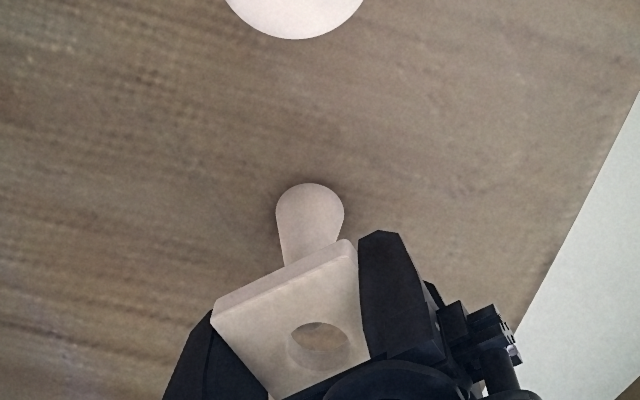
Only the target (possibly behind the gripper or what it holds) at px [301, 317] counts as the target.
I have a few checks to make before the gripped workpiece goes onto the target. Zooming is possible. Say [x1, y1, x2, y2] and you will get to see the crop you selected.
[170, 120, 450, 400]
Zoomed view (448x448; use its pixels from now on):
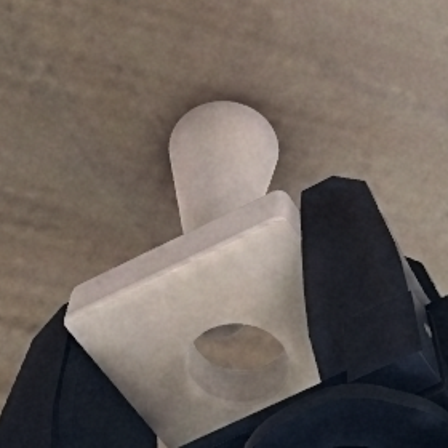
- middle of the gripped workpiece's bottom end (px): [242, 328]
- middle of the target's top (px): [210, 316]
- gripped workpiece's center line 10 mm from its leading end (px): [239, 365]
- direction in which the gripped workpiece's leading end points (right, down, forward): [0.04, -0.47, 0.88]
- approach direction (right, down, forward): [0.03, -0.47, 0.88]
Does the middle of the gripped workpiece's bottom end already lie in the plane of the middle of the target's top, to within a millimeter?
yes
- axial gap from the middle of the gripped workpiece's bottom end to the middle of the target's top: 0.9 mm
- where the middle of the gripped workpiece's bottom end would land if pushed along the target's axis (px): [242, 325]
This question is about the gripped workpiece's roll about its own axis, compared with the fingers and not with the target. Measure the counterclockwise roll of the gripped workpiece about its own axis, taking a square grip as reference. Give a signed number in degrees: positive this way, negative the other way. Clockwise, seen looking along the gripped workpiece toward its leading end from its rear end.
-1
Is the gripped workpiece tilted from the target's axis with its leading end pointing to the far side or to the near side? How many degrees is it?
0°
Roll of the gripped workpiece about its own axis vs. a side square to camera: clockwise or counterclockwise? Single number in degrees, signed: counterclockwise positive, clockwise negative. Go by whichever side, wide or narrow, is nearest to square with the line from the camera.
34
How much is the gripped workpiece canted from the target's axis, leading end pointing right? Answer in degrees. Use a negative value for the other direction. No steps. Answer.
1
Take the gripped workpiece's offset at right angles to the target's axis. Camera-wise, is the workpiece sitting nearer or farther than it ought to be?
farther
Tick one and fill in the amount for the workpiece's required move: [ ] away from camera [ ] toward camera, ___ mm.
Toward camera, 1.6 mm
